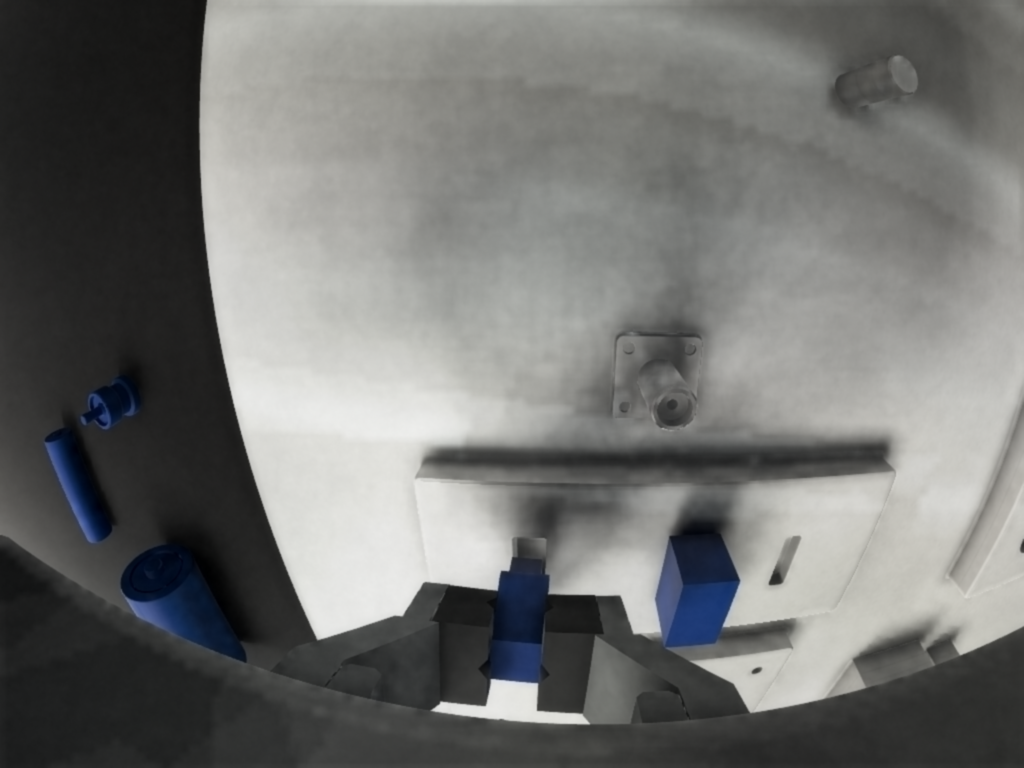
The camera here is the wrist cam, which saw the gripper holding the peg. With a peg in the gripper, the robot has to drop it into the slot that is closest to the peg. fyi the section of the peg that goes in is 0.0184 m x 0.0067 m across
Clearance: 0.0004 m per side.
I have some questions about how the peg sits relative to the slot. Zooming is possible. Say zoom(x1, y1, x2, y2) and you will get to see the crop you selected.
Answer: zoom(380, 460, 660, 740)
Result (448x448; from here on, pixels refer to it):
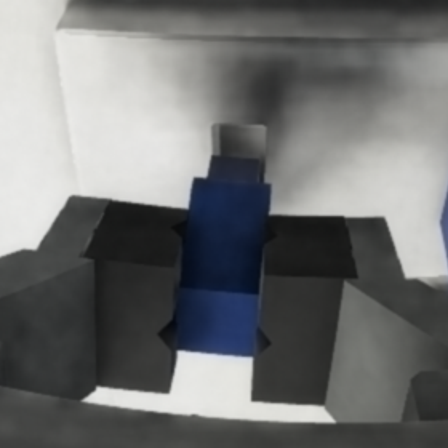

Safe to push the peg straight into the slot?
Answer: No. Tilt the peg's tail end 16° to the far side, pivoting on its leading end. Roll it 4° counterclockwise, as seen from its tail end. Move the peg 1 mm right and 2 mm to the near side. Then slide it straight in.

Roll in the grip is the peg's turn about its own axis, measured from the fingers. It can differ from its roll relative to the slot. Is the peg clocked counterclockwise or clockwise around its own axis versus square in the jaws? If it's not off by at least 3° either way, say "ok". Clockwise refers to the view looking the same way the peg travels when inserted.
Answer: ok

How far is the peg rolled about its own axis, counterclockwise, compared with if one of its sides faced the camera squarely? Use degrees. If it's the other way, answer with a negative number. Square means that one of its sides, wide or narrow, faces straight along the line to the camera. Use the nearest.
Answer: +1
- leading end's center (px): (230, 213)
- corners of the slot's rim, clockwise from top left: (211, 123), (266, 125), (264, 219), (214, 218)
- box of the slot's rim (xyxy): [211, 123, 266, 219]
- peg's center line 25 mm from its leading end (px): (217, 323)
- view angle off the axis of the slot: 44°
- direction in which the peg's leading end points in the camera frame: [0.08, -0.09, 0.99]
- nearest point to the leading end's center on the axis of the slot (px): (236, 202)
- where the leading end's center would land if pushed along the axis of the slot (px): (233, 186)
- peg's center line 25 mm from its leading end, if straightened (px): (215, 360)
